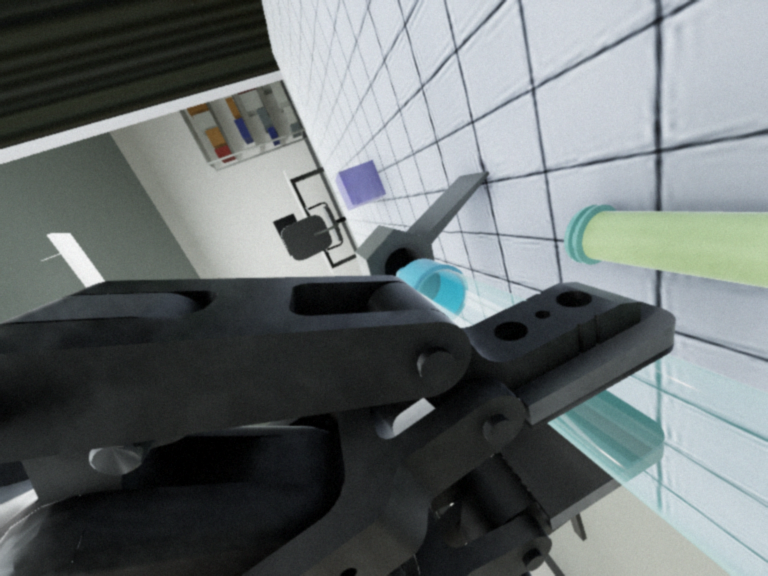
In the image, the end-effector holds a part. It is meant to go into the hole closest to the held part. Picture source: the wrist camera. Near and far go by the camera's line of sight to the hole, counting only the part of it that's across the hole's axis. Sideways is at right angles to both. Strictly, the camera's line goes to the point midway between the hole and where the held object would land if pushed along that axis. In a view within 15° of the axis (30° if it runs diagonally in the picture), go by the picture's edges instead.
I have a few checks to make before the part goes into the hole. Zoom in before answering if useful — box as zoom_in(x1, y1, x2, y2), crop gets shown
zoom_in(350, 170, 500, 320)
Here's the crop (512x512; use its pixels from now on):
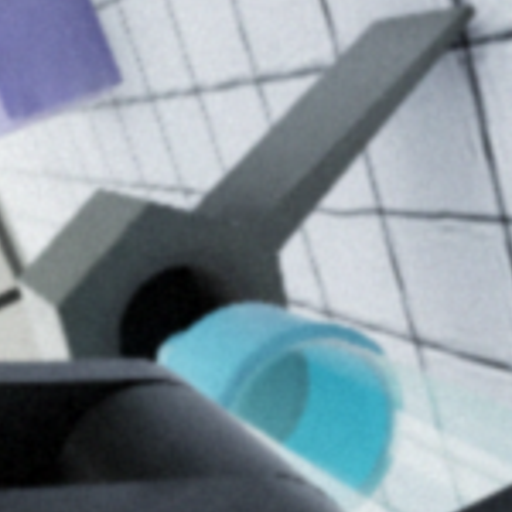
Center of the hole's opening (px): [184, 333]
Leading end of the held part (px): [182, 359]
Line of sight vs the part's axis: 27 degrees
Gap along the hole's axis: 4.1 mm
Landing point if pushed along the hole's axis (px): [175, 354]

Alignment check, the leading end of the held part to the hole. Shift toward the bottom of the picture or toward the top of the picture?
Up

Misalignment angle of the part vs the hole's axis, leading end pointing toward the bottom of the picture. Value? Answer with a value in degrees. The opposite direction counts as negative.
1
